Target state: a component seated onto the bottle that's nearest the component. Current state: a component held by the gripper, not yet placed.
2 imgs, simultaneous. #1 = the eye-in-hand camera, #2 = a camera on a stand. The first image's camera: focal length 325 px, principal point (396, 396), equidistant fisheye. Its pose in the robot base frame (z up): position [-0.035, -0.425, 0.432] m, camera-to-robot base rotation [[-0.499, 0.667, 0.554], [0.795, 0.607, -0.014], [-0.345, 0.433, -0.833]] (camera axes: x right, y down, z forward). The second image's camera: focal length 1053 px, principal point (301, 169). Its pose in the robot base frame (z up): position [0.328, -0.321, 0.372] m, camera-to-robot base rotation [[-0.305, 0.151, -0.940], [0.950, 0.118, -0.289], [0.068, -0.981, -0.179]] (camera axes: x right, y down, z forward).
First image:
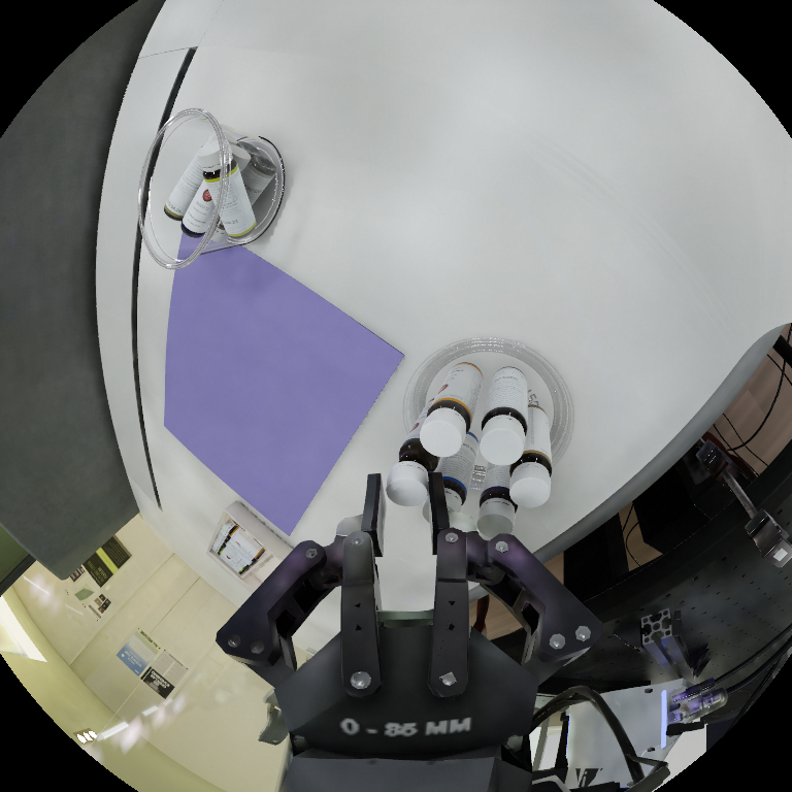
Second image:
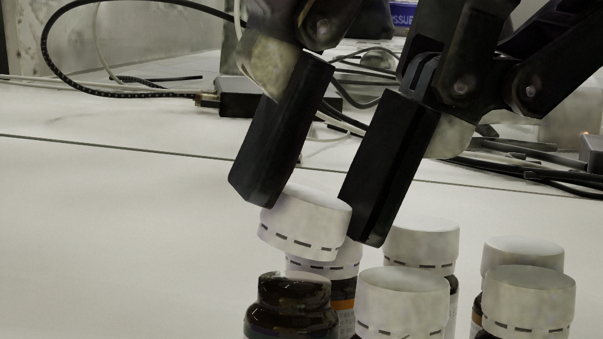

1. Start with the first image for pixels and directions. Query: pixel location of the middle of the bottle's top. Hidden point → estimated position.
(413, 469)
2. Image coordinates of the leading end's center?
(408, 475)
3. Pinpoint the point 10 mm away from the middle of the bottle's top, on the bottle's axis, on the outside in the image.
(407, 480)
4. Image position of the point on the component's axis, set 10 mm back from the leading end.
(407, 488)
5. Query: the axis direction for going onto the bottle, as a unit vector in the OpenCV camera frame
[0.35, -0.43, 0.83]
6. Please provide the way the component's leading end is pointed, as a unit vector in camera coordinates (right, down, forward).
[0.11, -0.49, 0.86]
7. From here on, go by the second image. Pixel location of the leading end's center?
(295, 245)
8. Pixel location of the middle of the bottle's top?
(294, 280)
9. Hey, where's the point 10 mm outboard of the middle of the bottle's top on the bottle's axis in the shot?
(297, 241)
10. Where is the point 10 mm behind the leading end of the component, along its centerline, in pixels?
(308, 208)
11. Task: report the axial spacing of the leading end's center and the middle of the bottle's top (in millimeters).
8 mm
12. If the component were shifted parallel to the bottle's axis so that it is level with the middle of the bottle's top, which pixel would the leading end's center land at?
(293, 277)
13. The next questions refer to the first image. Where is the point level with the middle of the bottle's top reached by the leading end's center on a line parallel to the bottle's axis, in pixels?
(413, 466)
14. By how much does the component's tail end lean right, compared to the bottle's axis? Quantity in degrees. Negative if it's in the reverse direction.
14.0
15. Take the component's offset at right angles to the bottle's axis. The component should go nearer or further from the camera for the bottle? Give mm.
Further, 2 mm.
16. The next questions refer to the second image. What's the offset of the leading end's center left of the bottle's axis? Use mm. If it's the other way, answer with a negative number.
0
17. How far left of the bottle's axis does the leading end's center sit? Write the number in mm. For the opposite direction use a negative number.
0
